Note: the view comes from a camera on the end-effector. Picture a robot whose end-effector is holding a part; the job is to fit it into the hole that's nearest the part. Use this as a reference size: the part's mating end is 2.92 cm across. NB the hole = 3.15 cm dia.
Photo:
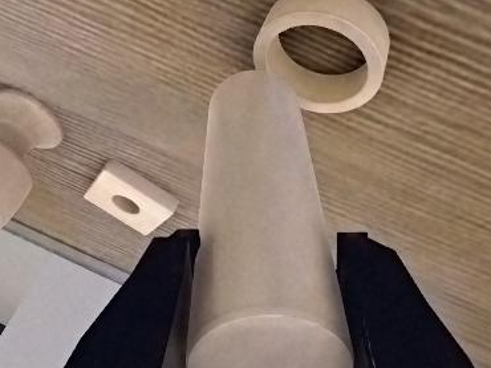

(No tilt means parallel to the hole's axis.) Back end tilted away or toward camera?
toward

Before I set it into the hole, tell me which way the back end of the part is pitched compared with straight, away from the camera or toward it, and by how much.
Toward the camera by 22°

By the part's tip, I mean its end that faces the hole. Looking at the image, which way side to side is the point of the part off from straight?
Left

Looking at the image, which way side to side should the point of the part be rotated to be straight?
Right

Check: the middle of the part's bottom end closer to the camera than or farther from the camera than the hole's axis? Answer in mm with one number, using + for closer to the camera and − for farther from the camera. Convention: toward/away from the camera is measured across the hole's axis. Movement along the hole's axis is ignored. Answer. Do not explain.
-16.7

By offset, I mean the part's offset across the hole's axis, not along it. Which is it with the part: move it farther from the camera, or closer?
Move it closer to the camera, 16.7 mm.

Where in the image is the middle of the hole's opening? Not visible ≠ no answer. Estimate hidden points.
(314, 67)

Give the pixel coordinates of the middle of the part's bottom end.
(253, 110)

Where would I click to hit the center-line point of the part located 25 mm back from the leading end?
(256, 154)

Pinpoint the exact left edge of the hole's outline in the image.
(266, 49)

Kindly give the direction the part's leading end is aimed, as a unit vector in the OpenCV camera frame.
[0.04, -0.47, 0.88]

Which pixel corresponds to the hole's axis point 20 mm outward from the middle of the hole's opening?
(299, 112)

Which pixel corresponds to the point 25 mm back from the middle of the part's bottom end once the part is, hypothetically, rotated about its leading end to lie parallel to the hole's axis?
(228, 169)

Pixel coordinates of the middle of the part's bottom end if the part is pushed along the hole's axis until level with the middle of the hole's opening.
(263, 87)

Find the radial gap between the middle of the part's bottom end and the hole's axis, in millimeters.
21.2
